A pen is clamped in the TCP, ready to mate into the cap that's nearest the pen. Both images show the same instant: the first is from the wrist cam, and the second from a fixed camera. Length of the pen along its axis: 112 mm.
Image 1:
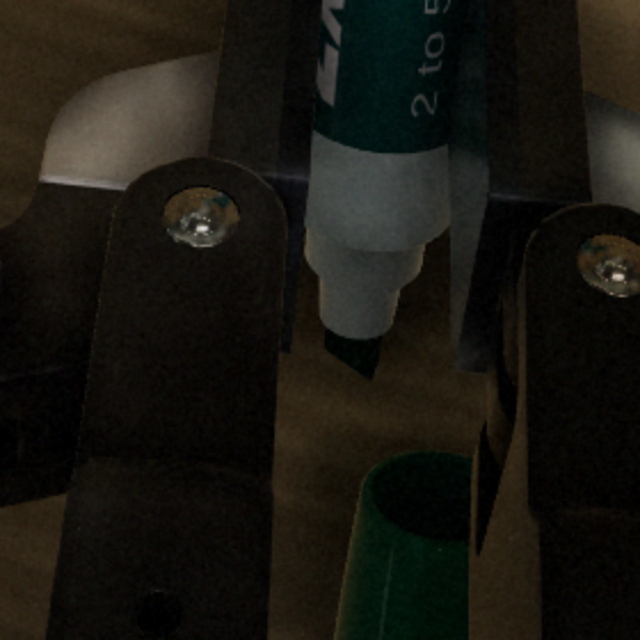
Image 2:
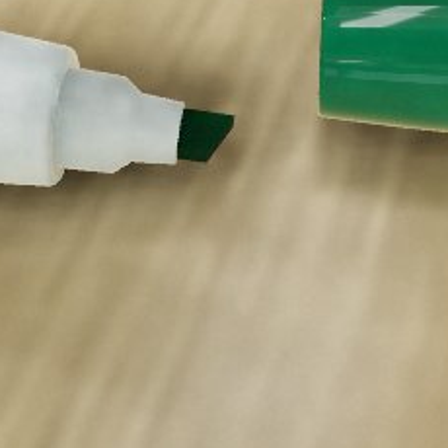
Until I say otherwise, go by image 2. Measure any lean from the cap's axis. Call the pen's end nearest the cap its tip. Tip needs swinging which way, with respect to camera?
Toward the camera.
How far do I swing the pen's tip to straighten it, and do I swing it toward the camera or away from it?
6°, toward the camera
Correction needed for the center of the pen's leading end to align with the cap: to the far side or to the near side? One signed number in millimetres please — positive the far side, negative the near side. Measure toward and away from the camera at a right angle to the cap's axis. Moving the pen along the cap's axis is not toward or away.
1.4
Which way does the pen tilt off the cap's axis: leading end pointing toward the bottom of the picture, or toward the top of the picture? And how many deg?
Down, 6°
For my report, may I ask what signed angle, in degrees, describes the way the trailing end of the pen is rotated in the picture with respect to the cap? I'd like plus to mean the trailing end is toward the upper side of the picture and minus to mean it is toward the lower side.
+6°
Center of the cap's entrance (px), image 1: [441, 495]
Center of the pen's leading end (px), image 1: [360, 366]
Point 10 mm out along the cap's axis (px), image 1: [450, 403]
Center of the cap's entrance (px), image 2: [320, 50]
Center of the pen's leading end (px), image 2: [232, 133]
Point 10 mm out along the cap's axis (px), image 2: [235, 47]
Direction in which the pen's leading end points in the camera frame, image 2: [0.99, 0.14, 0.09]
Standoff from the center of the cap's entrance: 9.9 mm
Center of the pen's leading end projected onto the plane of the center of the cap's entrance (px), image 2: [317, 136]
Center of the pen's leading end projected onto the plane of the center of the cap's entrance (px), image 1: [352, 455]
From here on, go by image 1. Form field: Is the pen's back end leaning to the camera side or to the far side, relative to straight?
The back end leans 8° to the camera side.
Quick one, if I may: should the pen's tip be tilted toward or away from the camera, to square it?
Toward
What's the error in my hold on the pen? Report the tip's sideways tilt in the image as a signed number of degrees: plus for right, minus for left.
-2°
